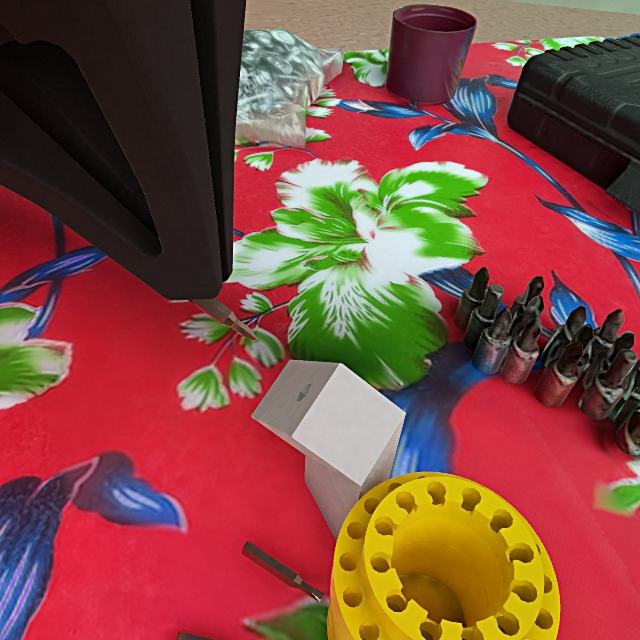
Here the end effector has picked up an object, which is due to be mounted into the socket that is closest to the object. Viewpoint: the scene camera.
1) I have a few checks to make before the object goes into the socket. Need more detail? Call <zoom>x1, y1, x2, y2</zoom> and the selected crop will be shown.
<zoom>150, 230, 350, 430</zoom>
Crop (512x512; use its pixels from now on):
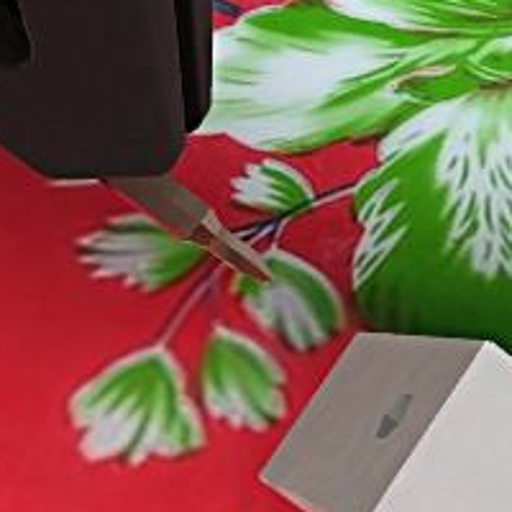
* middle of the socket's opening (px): (394, 416)
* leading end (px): (271, 280)
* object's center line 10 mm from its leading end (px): (187, 217)
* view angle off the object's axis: 79°
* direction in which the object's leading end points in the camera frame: [0.76, 0.59, 0.26]
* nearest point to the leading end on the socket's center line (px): (245, 306)
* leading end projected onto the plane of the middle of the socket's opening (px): (422, 392)
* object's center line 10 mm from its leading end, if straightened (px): (187, 216)

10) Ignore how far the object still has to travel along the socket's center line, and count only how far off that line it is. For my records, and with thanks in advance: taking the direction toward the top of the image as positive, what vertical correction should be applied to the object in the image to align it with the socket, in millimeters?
-3.5 mm

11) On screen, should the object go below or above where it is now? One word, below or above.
below

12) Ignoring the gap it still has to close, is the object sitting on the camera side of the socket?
Yes

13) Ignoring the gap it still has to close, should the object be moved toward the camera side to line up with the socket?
No
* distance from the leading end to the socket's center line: 0.0044 m
